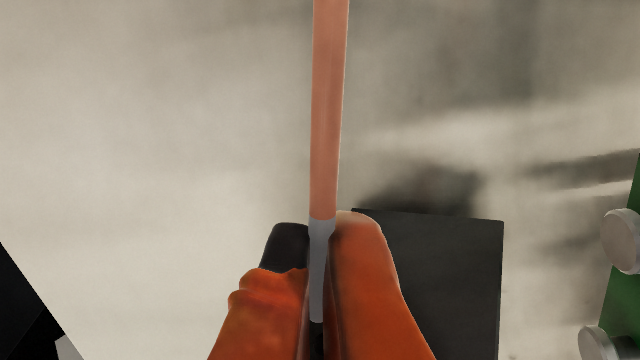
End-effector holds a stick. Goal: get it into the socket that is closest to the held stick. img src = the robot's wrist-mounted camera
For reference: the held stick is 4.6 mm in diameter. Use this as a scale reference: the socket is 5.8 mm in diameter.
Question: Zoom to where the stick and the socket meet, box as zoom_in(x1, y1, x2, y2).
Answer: zoom_in(210, 190, 380, 360)
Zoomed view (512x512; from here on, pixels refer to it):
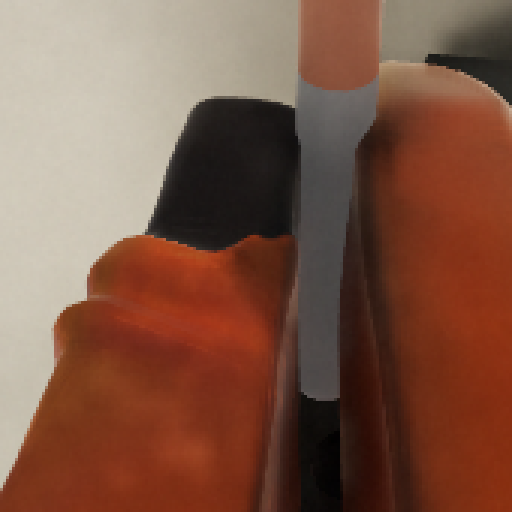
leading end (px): (325, 384)
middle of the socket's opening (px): (352, 461)
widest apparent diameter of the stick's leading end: 68 px
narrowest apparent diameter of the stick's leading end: 53 px
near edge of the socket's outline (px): (361, 497)
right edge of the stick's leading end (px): (358, 379)
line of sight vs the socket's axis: 39 degrees
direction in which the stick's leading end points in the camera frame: [-0.03, 0.86, 0.51]
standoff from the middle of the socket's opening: 8 mm
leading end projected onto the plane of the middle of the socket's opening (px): (345, 463)
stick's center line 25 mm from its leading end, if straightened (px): (245, 76)

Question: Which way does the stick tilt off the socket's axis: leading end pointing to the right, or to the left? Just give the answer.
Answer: left

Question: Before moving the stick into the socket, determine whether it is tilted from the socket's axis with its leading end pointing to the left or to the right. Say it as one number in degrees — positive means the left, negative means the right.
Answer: 12

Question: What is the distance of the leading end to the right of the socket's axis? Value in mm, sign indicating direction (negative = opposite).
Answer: 0
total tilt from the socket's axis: 12 degrees
